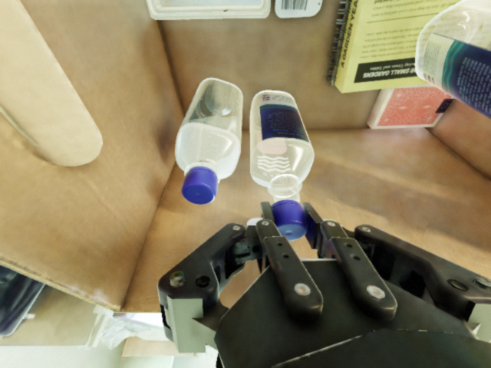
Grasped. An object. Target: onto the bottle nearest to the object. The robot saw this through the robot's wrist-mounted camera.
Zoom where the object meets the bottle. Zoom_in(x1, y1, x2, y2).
zoom_in(250, 150, 350, 250)
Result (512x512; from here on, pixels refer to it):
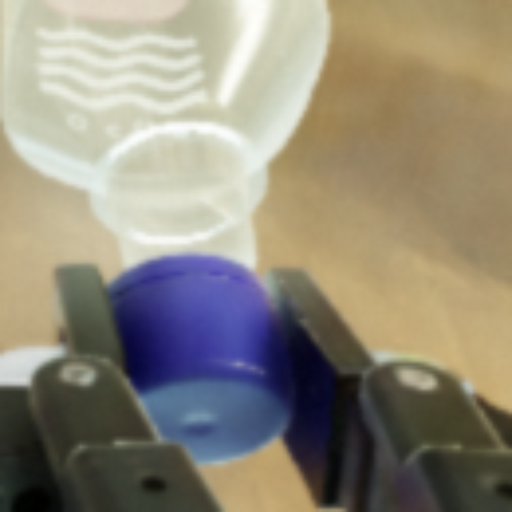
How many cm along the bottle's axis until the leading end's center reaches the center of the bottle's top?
1.33 cm
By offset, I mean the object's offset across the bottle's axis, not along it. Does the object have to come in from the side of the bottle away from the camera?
No
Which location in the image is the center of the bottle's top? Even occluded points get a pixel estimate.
[190, 264]
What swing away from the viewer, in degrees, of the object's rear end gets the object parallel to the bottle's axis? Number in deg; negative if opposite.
1
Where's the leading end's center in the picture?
[180, 306]
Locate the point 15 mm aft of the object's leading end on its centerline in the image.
[192, 384]
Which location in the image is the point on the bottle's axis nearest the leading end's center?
[201, 327]
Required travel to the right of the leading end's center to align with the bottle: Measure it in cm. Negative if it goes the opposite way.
0.28
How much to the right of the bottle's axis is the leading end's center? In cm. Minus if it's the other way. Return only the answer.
-0.28
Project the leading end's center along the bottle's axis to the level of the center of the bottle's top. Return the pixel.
[170, 243]
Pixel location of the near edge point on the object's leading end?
[170, 251]
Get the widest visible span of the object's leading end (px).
177 px
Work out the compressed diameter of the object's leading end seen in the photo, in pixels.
105 px
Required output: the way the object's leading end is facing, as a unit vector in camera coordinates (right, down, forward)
[0.02, -0.71, 0.70]
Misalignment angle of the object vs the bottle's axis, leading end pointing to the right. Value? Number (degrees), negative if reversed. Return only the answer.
0
